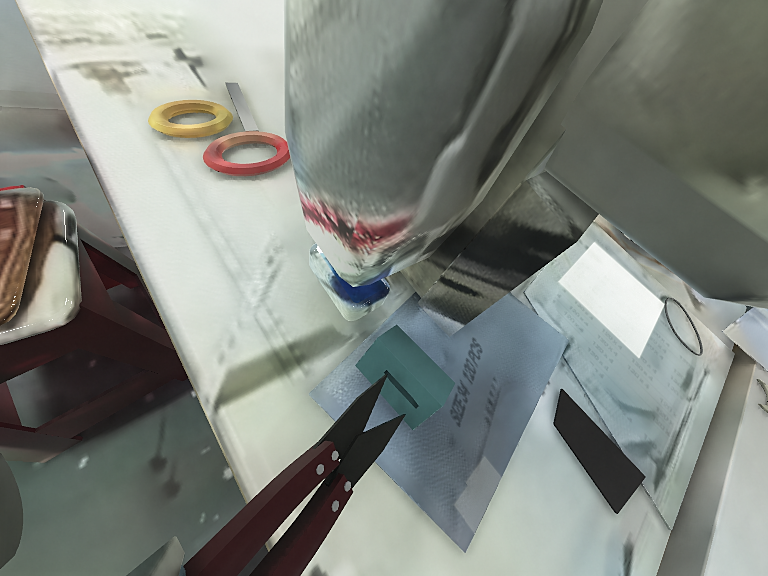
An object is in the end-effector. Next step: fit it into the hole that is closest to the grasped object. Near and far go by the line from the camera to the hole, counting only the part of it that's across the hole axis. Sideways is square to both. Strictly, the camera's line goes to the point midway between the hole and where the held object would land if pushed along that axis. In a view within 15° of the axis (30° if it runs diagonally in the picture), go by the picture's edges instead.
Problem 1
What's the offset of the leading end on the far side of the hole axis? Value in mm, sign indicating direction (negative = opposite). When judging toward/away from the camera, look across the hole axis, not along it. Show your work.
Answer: Leading end at [395, 393], hole at [401, 389]
Gap along the axis ≈ 12.9 mm
Pushed straight in, it lands at [406, 381]
Its miss has a component of 9.8 px nearer to the camera
Scale that way ≈ 1.43 px/mm
Offset = 9.8 / 1.43 = 6.9 mm
=> -6.9

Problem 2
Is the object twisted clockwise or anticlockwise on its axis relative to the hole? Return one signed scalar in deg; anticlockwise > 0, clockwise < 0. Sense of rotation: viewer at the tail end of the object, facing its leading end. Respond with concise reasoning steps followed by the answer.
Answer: Across its leading end, its midline runs from [386, 373] to [405, 414]
Matched to the hole, that would run from [380, 376] to [412, 411]
So it's rolled about 27° clockwise
=> -27

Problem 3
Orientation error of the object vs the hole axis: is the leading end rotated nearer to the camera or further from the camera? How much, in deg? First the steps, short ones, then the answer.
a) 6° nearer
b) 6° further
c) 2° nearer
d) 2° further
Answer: If it were straight, the object would be seen about 43° from end-on
It's seen about 49° from end-on
Its tail end leans 49 - 43 = 6° further from the camera, so its leading end points nearer to the camera
=> a

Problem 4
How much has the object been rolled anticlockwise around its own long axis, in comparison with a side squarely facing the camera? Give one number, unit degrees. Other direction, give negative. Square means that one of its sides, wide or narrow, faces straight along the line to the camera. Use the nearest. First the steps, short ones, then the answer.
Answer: Across its leading end, its midline runs from [386, 373] to [405, 414]
Square to the camera, that would run from [379, 377] to [413, 411]
So it's rolled about 31° clockwise
=> -31
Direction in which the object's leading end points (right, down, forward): [0.54, -0.27, 0.80]
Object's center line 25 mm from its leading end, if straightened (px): [368, 426]
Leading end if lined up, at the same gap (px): [389, 402]
